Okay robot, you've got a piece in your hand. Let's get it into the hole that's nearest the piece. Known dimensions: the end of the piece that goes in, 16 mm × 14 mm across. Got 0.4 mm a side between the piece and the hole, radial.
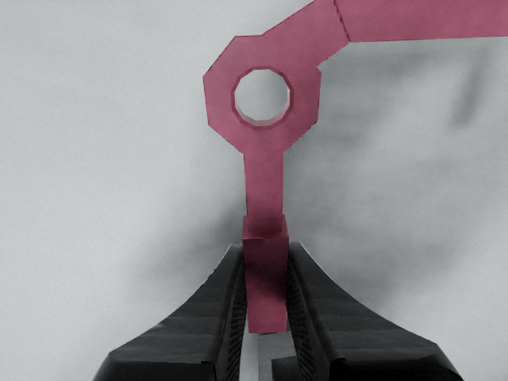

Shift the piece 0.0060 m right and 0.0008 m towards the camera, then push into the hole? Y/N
No. Swing the piece's back end 7° left and 18° away from the camera, pivoting on its leading end. Then make that move, and push it straight in.
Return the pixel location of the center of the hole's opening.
[289, 369]
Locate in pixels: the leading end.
[266, 318]
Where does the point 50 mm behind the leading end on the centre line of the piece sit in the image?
[264, 229]
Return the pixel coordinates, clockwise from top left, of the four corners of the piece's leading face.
[249, 306], [283, 305], [286, 332], [248, 333]
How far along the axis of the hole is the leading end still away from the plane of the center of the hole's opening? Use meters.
0.0275 m
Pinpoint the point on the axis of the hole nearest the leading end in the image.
[280, 317]
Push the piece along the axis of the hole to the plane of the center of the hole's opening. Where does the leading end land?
[276, 370]
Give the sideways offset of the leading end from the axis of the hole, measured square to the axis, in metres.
0.0061 m
